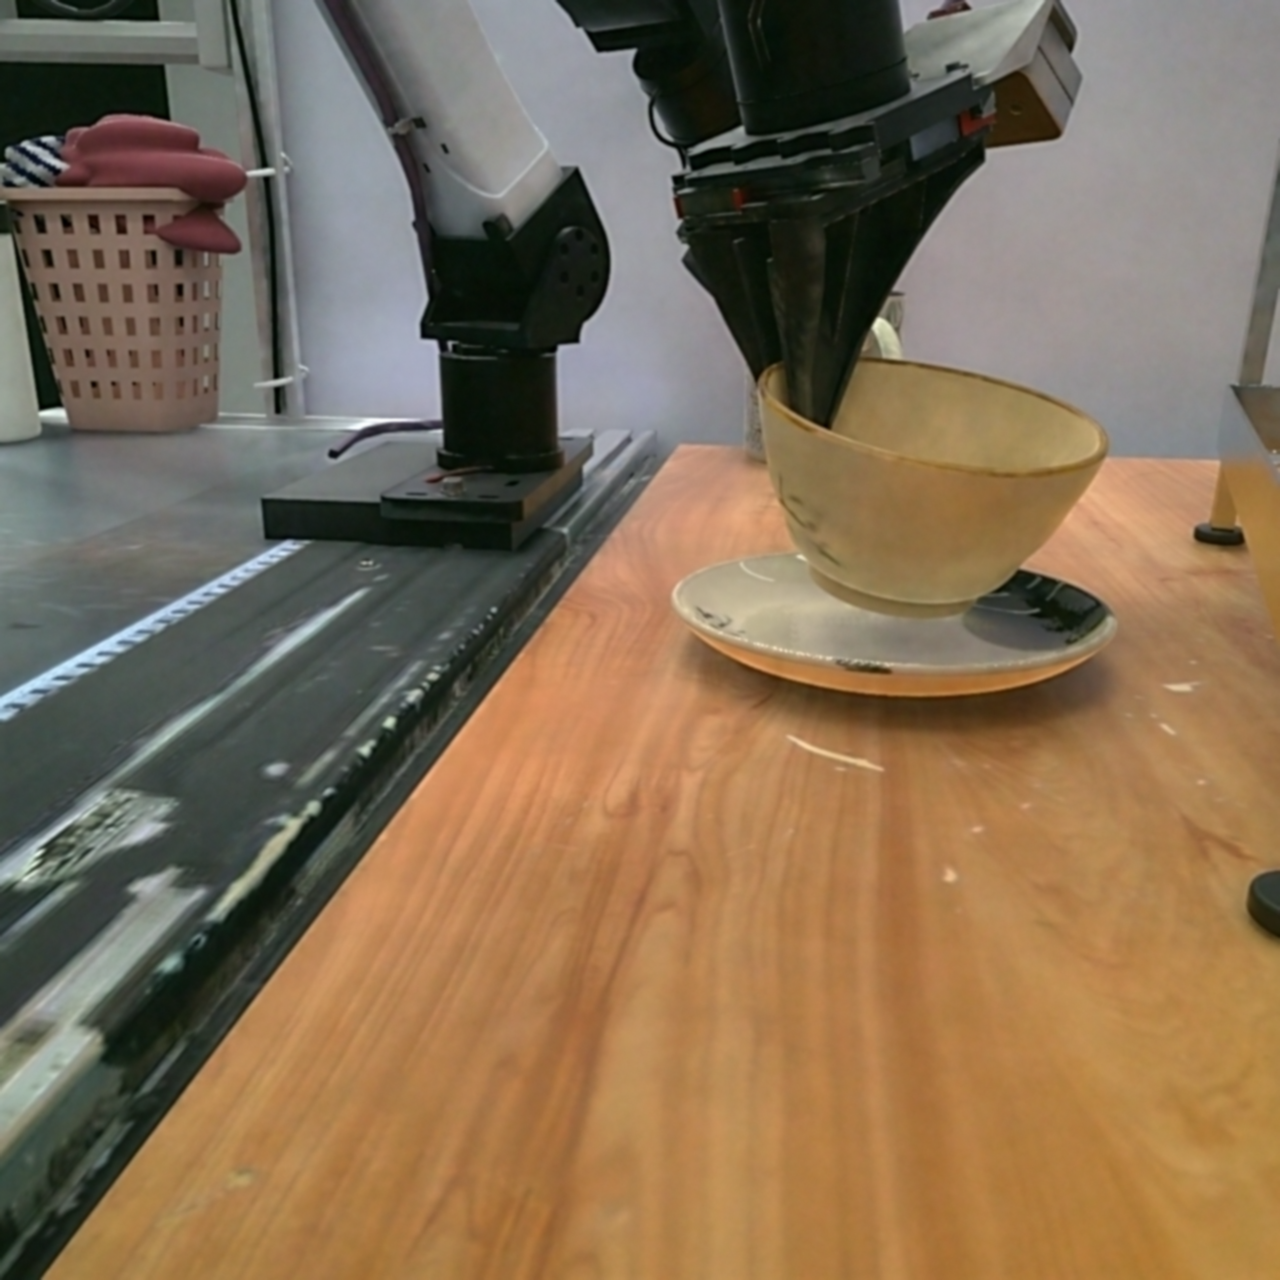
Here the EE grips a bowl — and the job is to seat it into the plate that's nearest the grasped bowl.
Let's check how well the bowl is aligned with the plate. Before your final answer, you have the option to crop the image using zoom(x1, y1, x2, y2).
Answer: zoom(520, 200, 1280, 960)
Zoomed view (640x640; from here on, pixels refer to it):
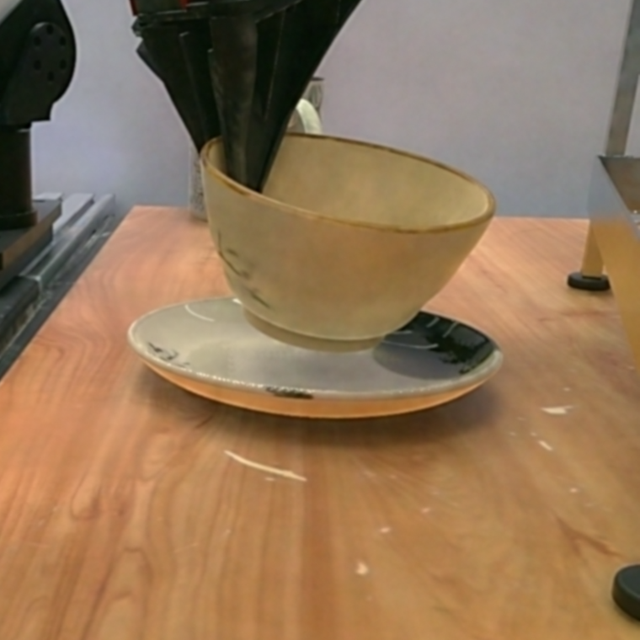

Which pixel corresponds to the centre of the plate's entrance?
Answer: (308, 337)

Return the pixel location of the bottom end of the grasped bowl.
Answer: (312, 321)

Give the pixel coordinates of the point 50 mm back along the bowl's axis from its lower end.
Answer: (337, 205)

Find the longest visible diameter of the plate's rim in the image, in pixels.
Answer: 351 px

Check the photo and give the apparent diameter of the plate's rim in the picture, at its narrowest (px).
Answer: 97 px

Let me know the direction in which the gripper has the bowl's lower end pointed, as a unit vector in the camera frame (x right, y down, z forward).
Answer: [-0.10, 0.88, 0.47]

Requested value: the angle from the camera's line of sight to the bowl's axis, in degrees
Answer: 67 deg

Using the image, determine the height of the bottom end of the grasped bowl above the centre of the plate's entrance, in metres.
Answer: 0.008 m

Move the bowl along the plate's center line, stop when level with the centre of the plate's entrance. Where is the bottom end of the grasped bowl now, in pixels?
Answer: (310, 338)

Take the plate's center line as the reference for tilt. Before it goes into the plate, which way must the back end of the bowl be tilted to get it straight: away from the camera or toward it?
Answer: The back end must be tilted 8° away from the camera.

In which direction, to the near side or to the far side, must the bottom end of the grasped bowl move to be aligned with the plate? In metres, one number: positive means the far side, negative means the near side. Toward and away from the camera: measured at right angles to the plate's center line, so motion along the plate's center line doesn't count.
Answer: 0.002

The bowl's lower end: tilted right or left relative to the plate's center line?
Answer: Left

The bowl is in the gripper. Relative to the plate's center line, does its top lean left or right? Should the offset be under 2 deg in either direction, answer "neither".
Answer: Right
